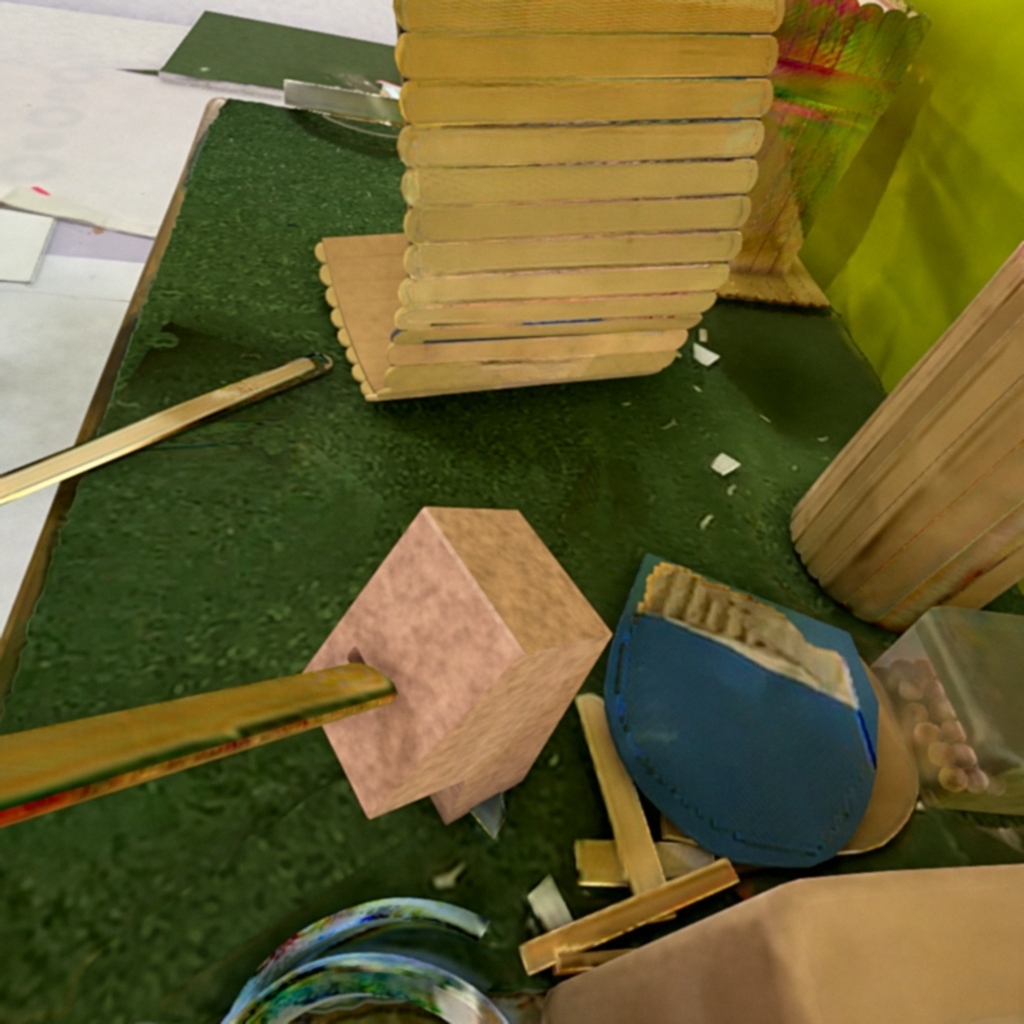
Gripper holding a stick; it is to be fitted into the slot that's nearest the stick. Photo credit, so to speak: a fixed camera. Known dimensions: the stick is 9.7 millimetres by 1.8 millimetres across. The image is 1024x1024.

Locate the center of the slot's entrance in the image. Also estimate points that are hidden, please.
x=365, y=677

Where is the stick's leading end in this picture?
x=385, y=679

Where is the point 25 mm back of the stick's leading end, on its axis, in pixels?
x=271, y=708

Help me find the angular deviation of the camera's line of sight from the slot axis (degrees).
51

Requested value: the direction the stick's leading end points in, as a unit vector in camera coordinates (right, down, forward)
[0.42, 0.06, 0.90]

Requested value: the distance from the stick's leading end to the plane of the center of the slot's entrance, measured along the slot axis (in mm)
2.7

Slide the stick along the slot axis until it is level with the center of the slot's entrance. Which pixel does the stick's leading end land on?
x=397, y=676

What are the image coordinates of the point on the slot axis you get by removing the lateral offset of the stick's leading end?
x=352, y=679

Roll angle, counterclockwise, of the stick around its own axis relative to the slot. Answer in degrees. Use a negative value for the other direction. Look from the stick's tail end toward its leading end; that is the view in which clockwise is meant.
+19

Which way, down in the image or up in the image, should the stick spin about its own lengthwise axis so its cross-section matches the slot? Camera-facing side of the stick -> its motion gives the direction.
Down

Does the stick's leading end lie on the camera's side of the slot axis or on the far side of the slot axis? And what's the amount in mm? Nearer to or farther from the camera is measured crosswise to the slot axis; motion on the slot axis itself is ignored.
8.1 mm to the camera's side

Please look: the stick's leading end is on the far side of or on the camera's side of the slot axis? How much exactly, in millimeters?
8.1 mm to the camera's side

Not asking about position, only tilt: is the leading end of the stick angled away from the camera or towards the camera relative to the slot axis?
Away

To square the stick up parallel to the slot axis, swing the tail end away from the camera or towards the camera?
Away
